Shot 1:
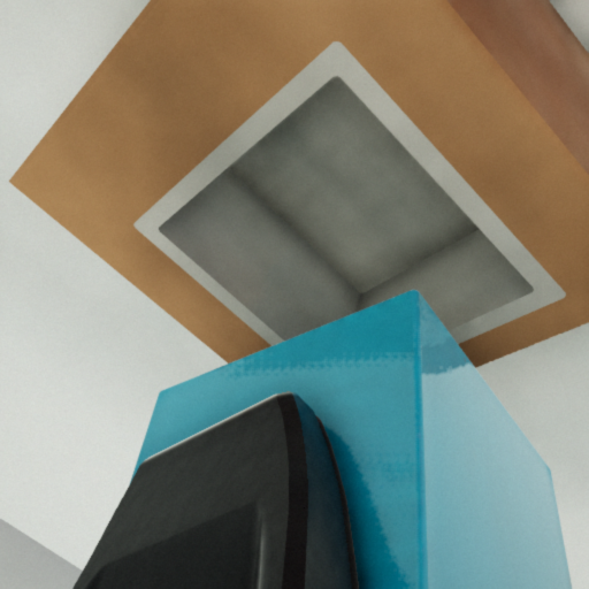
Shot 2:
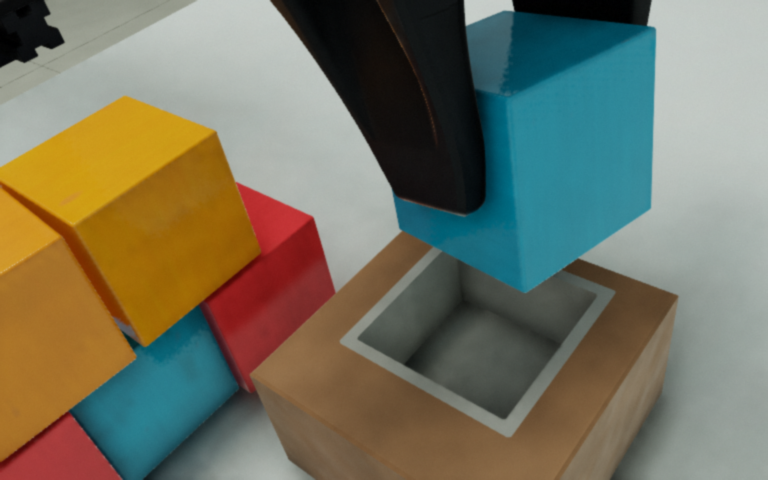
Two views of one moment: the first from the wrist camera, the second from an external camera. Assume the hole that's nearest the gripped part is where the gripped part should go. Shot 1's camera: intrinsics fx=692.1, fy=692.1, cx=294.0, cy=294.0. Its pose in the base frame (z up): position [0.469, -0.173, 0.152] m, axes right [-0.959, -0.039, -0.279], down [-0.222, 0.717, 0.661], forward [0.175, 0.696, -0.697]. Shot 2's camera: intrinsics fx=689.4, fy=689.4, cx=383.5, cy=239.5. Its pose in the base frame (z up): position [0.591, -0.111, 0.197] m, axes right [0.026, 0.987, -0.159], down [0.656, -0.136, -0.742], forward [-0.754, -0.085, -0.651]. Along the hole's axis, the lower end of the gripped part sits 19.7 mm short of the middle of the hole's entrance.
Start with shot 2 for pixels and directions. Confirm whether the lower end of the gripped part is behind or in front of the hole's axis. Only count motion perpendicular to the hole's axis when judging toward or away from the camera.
Behind
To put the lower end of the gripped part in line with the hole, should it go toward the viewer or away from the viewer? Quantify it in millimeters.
Toward, 10 mm
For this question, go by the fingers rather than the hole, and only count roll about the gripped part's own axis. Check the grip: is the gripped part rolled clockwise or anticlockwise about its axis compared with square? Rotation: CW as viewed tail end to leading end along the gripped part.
Clockwise
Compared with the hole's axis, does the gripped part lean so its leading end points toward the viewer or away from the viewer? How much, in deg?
Toward, 10°
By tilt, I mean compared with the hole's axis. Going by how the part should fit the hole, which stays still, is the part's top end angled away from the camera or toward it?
The top end is angled 10 degrees away from the camera.
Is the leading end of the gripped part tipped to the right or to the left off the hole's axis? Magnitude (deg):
Right, 2°
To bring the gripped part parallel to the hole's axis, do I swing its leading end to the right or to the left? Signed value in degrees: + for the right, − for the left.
-2
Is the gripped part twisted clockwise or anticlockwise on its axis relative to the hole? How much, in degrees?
Clockwise, 12°
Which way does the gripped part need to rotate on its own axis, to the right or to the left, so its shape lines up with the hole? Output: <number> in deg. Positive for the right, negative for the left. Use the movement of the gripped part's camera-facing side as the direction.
12
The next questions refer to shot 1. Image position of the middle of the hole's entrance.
[334, 257]
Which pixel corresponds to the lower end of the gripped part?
[356, 429]
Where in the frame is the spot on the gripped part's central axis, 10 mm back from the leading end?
[353, 493]
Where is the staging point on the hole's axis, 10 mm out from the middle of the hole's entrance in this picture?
[317, 303]
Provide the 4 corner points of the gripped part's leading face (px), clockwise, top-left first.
[157, 389], [416, 284], [551, 468], [317, 525]
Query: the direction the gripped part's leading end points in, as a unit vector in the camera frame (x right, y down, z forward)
[0.11, -0.68, 0.73]
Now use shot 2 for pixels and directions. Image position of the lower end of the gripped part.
[520, 220]
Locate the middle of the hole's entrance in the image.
[476, 316]
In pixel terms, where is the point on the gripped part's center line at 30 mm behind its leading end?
[509, 92]
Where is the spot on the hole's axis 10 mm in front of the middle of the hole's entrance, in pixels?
[473, 286]
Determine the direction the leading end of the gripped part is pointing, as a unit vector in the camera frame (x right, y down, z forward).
[0.17, 0.84, 0.51]
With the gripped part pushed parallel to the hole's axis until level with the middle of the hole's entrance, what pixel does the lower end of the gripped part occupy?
[523, 282]
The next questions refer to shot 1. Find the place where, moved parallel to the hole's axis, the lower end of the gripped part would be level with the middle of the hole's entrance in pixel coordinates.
[384, 329]
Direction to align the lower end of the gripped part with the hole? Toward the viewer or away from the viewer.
Toward
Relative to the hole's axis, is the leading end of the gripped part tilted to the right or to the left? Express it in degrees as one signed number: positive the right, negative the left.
-10
